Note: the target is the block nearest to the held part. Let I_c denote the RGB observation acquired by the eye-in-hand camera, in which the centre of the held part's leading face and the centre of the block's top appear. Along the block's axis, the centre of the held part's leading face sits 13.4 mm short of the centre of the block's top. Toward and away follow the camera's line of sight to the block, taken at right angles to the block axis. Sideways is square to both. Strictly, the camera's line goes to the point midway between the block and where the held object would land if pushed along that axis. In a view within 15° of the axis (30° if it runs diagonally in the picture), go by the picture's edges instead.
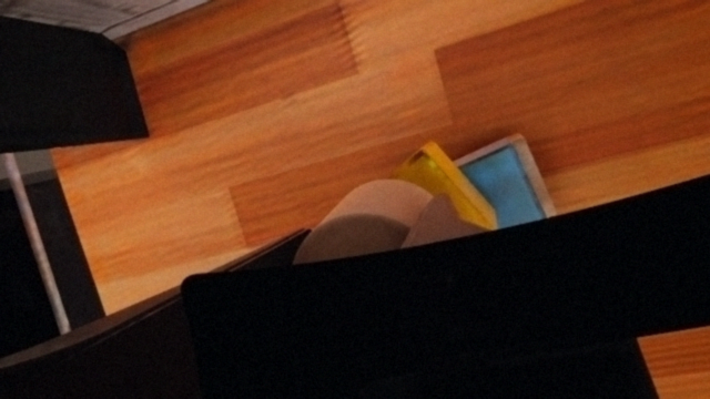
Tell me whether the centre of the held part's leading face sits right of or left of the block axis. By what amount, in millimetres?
Left, 4 mm
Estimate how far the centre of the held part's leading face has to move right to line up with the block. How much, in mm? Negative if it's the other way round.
4
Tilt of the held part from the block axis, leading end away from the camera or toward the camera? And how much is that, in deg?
Toward, 3°
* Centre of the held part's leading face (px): (391, 239)
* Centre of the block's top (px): (415, 229)
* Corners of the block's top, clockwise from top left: (336, 222), (421, 147), (500, 236), (409, 306)
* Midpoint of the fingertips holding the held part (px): (373, 227)
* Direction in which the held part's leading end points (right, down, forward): [0.22, -0.24, 0.95]
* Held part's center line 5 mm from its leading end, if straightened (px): (387, 245)
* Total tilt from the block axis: 4°
